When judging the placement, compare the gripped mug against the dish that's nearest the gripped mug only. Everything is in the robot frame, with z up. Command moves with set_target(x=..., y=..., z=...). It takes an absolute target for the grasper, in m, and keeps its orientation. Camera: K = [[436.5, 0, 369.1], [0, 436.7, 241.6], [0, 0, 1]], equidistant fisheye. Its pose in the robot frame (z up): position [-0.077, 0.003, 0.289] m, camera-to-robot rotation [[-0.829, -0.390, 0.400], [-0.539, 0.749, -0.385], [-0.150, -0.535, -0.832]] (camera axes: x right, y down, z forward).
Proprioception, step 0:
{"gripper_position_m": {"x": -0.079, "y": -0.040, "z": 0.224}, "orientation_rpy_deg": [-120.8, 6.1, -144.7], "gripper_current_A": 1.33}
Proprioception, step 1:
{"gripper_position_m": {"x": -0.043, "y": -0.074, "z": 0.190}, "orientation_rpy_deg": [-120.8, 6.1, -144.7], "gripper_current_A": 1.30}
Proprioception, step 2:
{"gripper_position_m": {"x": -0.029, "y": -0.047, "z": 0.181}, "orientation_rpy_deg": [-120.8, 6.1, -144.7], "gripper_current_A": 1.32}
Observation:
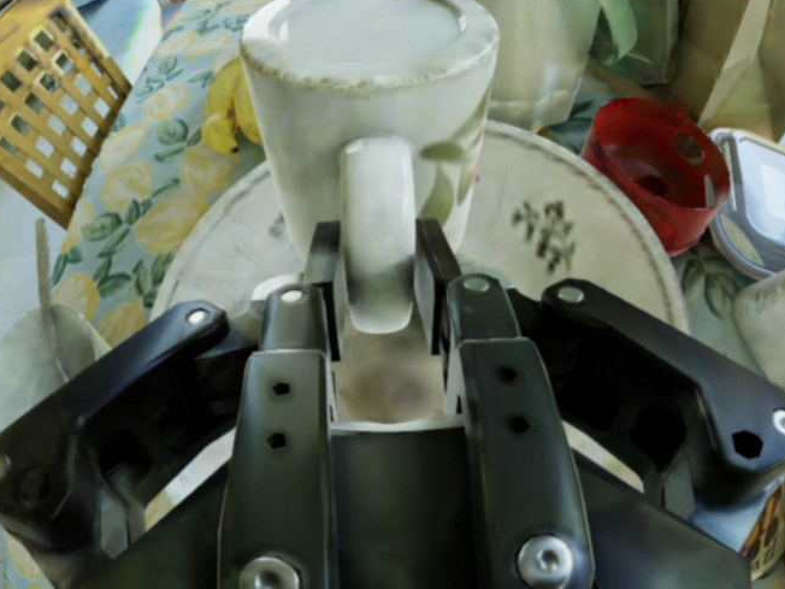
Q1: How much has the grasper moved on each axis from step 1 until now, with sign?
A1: {"x": 0.014, "y": 0.027, "z": -0.009}
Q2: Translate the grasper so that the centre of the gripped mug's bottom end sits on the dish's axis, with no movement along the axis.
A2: set_target(x=-0.056, y=-0.026, z=0.181)
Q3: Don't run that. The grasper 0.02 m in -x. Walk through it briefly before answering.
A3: Now at {"x": -0.029, "y": -0.047, "z": 0.181}
Move by {"x": -0.020, "y": 0.000, "z": 0.000}
x: -0.029 - 0.020 = -0.049
y: -0.047 + 0.000 = -0.047
z: 0.181 + 0.000 = 0.181
Answer: set_target(x=-0.049, y=-0.047, z=0.181)
